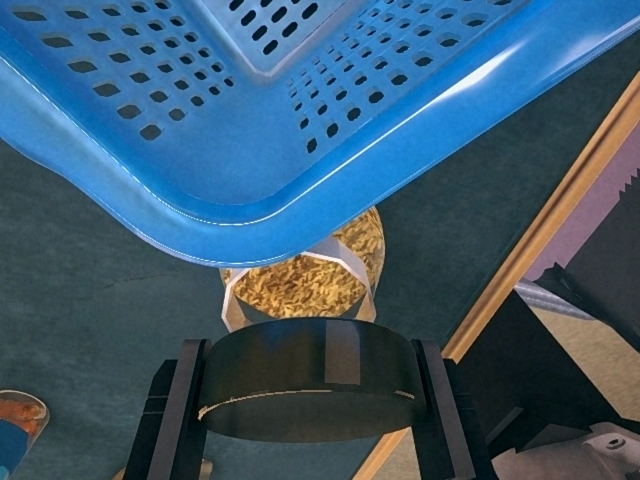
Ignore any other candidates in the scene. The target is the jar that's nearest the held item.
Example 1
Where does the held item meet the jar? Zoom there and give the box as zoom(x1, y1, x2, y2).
zoom(170, 170, 480, 480)
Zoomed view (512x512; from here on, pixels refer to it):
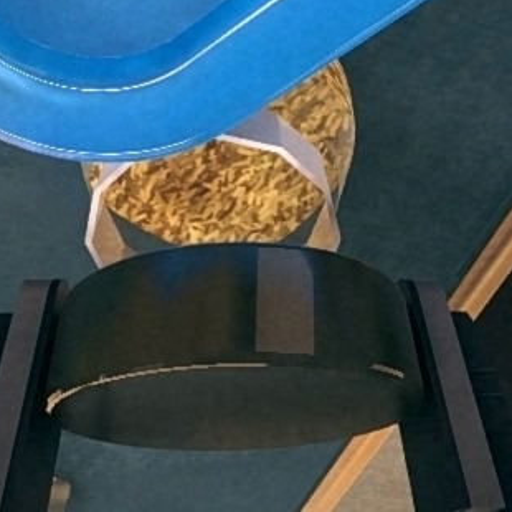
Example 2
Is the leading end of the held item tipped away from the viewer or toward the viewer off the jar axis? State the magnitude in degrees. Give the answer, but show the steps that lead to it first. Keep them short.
Leading end at [234, 316]
10 mm back along its center line: [235, 371]
If it were straight, that would be at [234, 362]
The difference has a component of 12.6 px away from the viewer
At about 3.6 px/mm, that's 12.6 / 3.6 = 3.5 mm
Its back end leans asin(3.5 / 10) = 20° that way, so its leading end points toward the viewer
=> 20° toward
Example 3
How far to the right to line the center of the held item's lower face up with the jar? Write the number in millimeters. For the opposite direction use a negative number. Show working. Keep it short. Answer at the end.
Leading end at [234, 316], jar at [213, 241]
Gap along the axis ≈ 21.6 mm
Pushed straight on, it lands at [234, 239]
Its miss has a component of 20.5 px to the right
Scale that way ≈ 4.42 px/mm
Offset = 20.5 / 4.42 = 4.6 mm
=> -4.6
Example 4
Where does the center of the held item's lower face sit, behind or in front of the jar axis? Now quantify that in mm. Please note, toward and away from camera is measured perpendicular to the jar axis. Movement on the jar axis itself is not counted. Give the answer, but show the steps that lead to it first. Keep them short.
Leading end at [234, 316], jar at [213, 241]
Gap along the axis ≈ 21.6 mm
Pushed straight on, it lands at [234, 239]
Its miss has a component of 1.8 px toward the viewer
Scale that way ≈ 3.35 px/mm
Offset = 1.8 / 3.35 = 0.5 mm
=> 0.5 mm in front
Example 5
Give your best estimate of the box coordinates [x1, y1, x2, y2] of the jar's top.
[86, 134, 339, 326]
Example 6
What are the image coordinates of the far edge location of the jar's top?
[213, 327]
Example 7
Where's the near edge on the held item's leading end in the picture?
[241, 238]
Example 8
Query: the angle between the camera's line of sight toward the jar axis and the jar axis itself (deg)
42
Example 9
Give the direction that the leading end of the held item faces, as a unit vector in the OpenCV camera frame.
[-0.03, -0.77, 0.64]
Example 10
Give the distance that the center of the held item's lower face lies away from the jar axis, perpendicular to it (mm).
4.7
